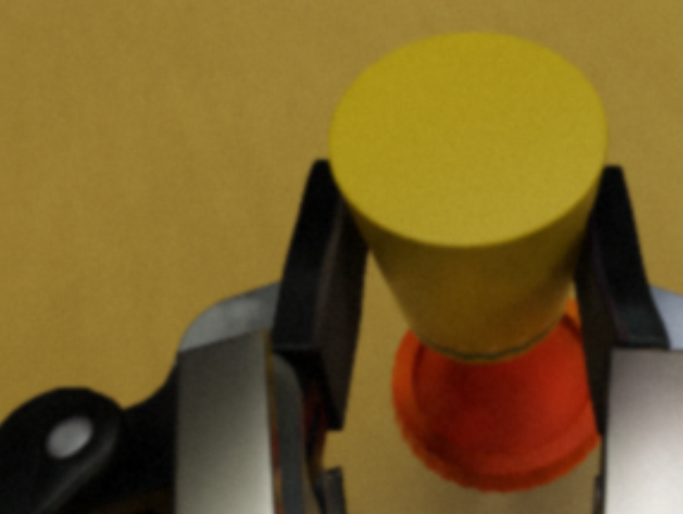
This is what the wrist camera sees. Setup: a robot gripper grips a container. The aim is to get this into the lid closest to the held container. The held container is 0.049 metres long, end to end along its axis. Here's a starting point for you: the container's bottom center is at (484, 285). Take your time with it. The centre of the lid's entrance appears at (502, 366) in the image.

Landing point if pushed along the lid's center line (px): (489, 339)
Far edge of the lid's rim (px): (496, 292)
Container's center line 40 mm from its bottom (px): (472, 164)
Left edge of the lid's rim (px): (412, 375)
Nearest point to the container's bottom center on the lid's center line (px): (499, 313)
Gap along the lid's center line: 20.3 mm
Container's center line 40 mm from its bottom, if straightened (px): (470, 140)
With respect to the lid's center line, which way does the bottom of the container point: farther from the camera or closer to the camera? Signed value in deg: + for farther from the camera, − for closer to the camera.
7
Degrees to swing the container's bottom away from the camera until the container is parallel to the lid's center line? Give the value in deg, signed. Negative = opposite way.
-7
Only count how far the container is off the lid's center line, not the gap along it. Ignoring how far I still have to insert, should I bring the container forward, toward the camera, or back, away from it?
I should bring it forward.
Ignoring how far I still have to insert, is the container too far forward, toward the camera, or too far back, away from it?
It's too far back.
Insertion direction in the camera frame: [0.01, 0.67, 0.74]
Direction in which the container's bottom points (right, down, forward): [0.00, 0.57, 0.82]
